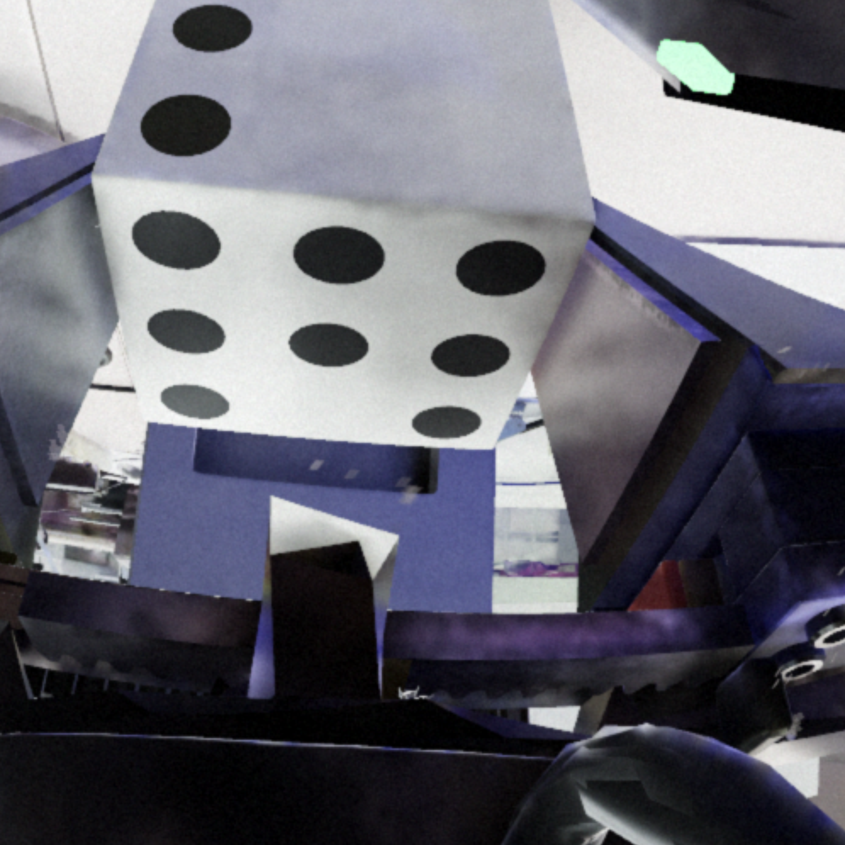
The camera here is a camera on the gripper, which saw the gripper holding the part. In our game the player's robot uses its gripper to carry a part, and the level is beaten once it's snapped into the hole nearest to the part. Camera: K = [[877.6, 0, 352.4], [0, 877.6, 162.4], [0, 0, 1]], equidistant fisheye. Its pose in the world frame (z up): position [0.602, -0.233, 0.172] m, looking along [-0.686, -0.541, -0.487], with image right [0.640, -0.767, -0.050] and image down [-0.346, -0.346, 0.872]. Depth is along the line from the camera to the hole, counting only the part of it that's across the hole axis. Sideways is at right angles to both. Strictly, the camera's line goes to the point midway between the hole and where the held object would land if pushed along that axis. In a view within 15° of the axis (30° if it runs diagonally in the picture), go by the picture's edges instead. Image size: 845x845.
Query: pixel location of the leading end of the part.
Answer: (328, 299)

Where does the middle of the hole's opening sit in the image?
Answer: (324, 367)

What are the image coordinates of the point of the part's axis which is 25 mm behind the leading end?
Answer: (338, 206)

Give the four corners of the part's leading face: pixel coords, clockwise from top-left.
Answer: (195, 171), (477, 196), (493, 452), (140, 423)

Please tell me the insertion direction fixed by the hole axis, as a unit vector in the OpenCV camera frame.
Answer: [-0.15, 0.48, 0.87]

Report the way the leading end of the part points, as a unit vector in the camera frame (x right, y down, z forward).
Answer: [-0.08, 0.71, 0.70]

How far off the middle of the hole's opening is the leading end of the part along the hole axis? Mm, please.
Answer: 76 mm

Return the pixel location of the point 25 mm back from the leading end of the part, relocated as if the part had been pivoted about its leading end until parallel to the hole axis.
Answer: (348, 245)

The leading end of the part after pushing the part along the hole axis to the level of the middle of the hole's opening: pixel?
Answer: (291, 396)

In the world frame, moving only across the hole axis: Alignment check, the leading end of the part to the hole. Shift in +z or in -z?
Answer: -z

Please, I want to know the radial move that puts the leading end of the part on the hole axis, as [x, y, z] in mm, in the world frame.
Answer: [4.2, -7.0, -8.7]

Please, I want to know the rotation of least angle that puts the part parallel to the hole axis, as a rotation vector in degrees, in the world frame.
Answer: [8, -14, -4]

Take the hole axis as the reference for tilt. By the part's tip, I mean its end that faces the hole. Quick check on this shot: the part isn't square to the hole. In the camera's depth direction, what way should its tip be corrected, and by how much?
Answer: Away from the camera, 14°

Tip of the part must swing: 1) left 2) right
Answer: 1

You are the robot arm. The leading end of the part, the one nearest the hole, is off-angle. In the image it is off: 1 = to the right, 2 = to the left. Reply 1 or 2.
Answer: 1

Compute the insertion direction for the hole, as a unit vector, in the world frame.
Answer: [-0.86, -0.52, 0.00]

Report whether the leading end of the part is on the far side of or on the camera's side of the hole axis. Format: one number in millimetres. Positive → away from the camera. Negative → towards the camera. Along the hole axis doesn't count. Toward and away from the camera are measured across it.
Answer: -11

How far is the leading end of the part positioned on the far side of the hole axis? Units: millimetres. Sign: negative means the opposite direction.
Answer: -11

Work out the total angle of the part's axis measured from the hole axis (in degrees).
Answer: 17°
